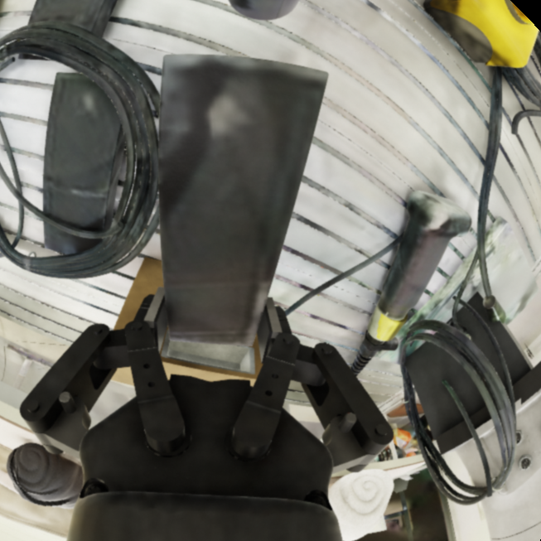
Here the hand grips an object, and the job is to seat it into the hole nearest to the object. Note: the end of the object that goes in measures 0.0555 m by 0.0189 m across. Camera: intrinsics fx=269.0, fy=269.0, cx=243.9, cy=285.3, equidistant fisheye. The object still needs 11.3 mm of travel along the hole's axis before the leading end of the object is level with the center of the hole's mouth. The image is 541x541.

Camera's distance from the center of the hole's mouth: 18.6 cm
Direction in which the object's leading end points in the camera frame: [-0.11, 0.71, 0.70]
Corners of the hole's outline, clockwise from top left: (171, 331), (249, 348), (250, 372), (166, 356)
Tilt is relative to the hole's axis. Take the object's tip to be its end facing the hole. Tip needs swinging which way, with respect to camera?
Toward the camera.
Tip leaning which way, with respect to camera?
Away from the camera.
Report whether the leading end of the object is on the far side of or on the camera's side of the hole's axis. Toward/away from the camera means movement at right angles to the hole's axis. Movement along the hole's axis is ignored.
Far side
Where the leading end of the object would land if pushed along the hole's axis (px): (208, 342)
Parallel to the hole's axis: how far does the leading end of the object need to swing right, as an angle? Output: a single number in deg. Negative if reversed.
-11
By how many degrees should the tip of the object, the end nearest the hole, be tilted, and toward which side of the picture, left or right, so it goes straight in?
11° to the left
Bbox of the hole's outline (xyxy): [166, 331, 250, 372]
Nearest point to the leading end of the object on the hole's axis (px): (214, 342)
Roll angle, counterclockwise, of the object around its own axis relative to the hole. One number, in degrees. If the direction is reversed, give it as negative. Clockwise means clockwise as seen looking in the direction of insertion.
+1
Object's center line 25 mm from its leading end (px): (212, 308)
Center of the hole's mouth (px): (210, 352)
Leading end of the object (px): (211, 332)
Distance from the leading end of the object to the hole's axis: 0.0084 m
